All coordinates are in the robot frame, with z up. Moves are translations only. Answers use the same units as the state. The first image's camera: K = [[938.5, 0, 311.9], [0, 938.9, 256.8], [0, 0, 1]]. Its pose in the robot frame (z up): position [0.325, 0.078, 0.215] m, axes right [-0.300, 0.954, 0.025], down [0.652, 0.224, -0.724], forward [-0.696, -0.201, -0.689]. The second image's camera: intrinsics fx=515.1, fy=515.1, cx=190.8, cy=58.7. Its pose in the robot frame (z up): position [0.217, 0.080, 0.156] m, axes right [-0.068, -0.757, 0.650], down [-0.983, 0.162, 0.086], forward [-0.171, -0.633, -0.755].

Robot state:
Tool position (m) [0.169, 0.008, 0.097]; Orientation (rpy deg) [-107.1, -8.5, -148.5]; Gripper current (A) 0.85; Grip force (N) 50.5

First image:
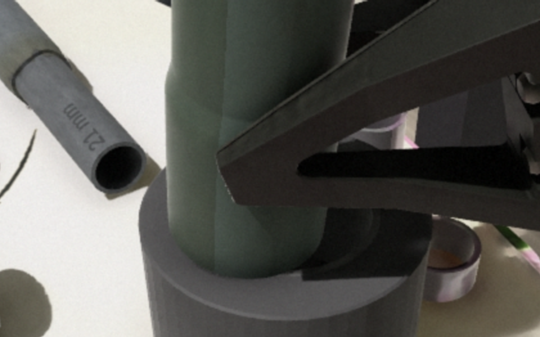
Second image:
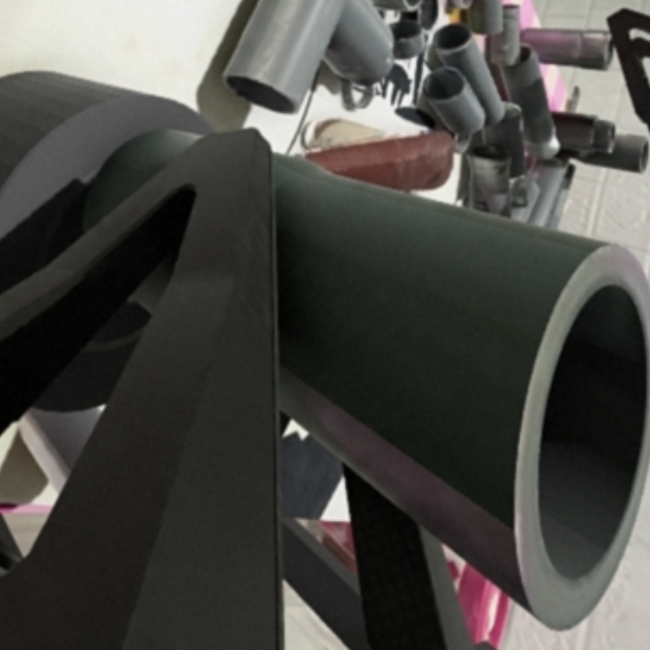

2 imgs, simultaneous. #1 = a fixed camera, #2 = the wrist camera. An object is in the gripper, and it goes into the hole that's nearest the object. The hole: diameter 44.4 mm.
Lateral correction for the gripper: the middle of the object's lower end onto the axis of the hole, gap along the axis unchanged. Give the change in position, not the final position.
[-0.009, 0.007, 0.000]
